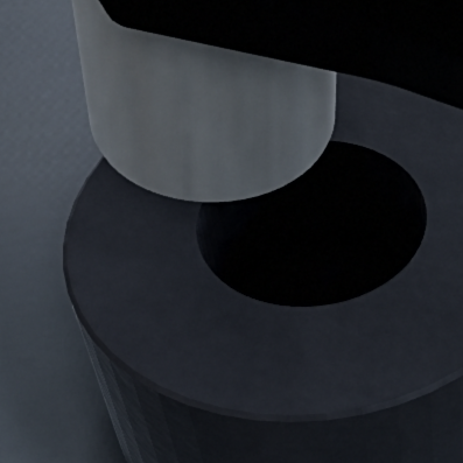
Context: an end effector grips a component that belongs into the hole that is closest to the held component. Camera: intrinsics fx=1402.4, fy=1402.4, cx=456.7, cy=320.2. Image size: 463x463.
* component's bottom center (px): (214, 120)
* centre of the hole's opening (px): (311, 219)
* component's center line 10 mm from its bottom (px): (211, 65)
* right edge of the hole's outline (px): (425, 201)
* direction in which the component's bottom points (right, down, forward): [-0.09, 0.64, 0.76]
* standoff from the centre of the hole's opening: 0.0192 m
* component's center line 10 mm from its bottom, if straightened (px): (203, 65)
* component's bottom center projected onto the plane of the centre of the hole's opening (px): (232, 215)
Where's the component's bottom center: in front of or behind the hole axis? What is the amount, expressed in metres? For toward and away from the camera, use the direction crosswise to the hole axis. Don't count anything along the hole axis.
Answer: 0.0034 m behind
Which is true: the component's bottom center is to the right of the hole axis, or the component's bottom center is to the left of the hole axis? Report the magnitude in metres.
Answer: 0.0117 m left
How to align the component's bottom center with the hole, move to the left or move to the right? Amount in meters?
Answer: 0.0117 m right
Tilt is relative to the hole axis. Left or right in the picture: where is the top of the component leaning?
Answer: Right
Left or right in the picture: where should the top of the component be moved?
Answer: Left
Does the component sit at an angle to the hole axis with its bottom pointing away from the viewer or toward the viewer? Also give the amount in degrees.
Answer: 1° away
